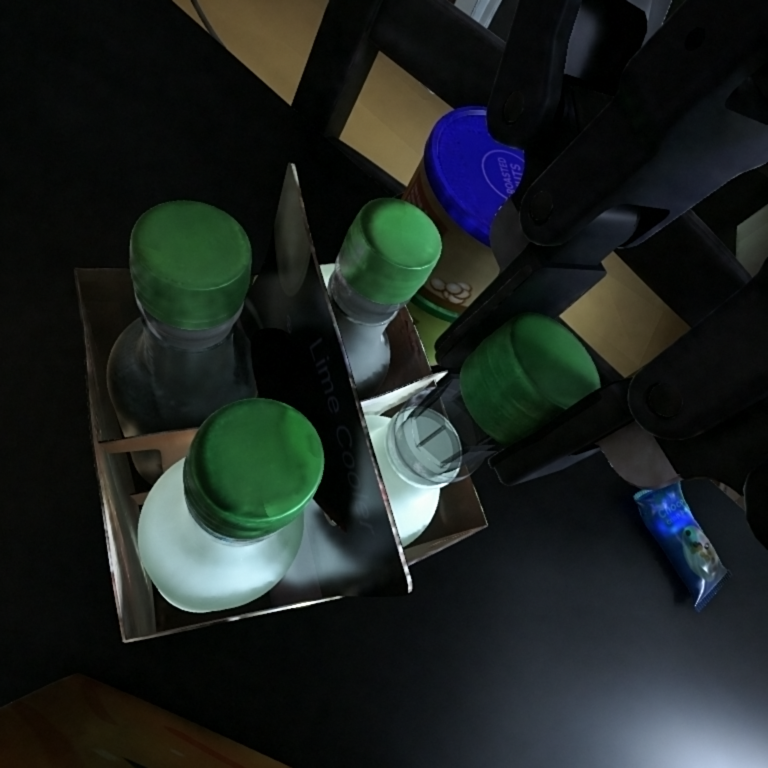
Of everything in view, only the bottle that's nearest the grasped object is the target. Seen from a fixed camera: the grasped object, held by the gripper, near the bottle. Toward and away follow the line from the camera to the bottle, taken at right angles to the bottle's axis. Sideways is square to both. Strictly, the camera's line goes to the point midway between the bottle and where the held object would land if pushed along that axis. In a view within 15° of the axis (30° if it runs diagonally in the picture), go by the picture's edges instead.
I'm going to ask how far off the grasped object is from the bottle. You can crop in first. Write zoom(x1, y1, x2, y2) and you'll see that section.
zoom(370, 320, 580, 530)
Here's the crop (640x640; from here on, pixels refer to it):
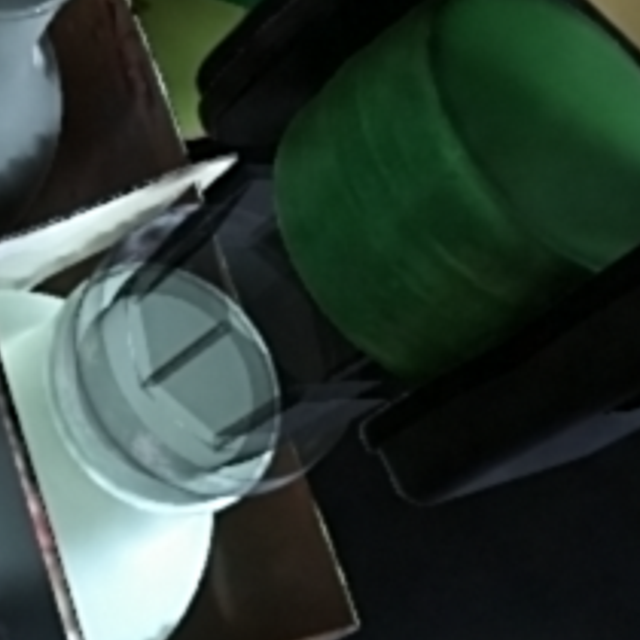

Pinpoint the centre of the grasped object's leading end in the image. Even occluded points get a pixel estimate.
[405, 244]

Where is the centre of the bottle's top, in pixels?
[316, 278]

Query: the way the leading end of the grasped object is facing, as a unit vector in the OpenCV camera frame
[-0.45, 0.51, 0.73]

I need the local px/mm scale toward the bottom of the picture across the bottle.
13.0

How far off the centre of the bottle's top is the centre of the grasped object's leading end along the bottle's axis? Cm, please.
0.64 cm

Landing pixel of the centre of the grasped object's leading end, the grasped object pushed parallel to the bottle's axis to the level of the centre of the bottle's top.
[359, 275]

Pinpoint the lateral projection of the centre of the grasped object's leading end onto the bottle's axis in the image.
[360, 246]

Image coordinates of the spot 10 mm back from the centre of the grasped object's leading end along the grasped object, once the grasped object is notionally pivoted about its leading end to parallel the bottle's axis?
[486, 188]

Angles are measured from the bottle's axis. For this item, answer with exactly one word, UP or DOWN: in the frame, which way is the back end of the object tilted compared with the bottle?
UP

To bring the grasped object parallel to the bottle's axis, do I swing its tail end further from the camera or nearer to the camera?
nearer

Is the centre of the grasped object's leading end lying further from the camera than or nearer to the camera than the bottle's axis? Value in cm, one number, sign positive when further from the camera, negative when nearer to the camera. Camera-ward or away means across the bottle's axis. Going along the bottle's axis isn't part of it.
0.38

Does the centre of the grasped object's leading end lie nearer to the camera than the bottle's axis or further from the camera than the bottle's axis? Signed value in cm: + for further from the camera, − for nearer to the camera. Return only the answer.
0.38
